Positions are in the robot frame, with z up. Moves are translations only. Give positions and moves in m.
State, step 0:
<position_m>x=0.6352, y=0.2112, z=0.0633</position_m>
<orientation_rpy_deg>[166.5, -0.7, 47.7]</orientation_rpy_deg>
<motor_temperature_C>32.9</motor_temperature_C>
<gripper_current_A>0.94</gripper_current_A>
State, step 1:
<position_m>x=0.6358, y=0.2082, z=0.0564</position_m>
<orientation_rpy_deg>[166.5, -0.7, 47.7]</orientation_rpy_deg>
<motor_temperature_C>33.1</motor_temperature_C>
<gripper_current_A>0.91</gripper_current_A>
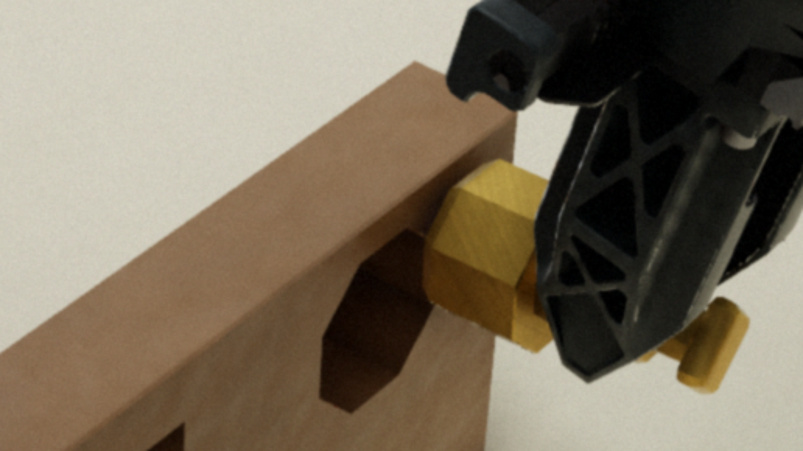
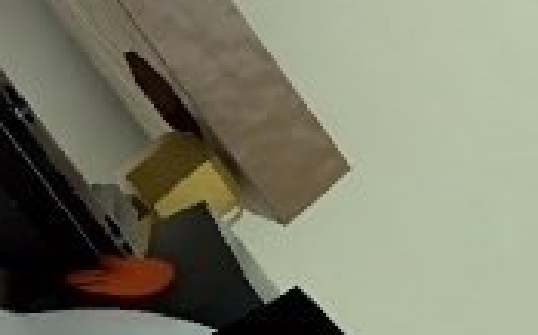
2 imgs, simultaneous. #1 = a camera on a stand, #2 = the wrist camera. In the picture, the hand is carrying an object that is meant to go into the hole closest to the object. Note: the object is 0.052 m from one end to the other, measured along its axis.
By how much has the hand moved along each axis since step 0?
x=0.0006, y=-0.0030, z=-0.0069
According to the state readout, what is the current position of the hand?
x=0.6358, y=0.2082, z=0.0564
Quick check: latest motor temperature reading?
33.1 C
